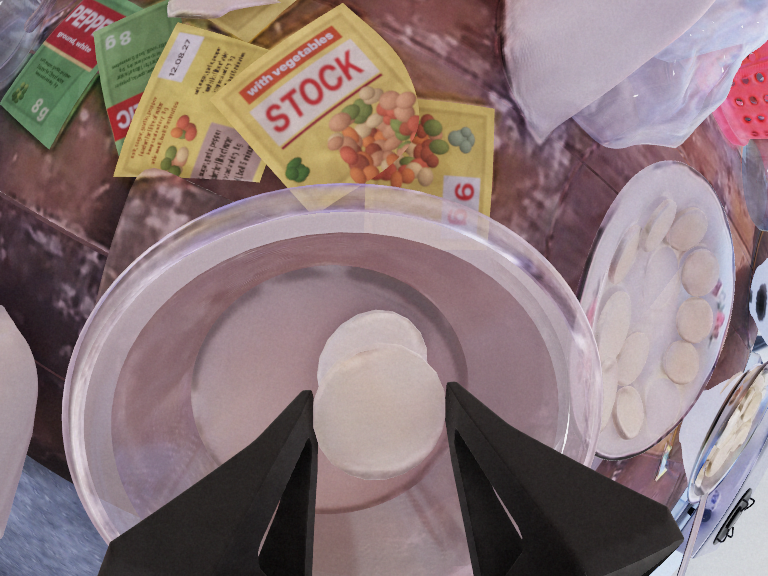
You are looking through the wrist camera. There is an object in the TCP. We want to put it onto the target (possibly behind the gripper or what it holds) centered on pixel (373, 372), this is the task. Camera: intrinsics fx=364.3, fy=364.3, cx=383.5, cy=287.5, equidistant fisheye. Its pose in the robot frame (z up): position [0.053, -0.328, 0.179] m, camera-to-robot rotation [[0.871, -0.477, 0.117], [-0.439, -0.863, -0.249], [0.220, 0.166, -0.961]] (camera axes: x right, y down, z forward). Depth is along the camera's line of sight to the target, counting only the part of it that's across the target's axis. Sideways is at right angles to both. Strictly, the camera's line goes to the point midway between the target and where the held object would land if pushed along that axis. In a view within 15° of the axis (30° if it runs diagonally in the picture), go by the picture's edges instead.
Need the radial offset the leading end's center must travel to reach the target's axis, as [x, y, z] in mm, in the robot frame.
[3.9, -5.5, 0.0]
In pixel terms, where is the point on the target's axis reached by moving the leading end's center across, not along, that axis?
(398, 419)
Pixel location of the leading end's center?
(380, 413)
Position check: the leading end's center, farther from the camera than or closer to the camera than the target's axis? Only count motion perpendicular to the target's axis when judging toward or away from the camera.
Closer
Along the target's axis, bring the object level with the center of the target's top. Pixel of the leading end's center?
(359, 366)
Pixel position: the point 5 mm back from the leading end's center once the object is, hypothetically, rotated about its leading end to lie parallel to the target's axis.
(383, 420)
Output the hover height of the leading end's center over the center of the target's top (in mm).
40
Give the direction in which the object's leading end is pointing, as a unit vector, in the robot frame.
[-0.01, -0.01, -1.00]
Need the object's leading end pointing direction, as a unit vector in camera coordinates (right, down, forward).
[-0.22, -0.15, 0.96]
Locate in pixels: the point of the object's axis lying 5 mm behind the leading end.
(383, 420)
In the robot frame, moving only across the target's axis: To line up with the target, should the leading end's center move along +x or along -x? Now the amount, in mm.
4 mm +x
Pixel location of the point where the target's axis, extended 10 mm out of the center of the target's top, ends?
(378, 382)
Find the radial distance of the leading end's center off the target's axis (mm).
7
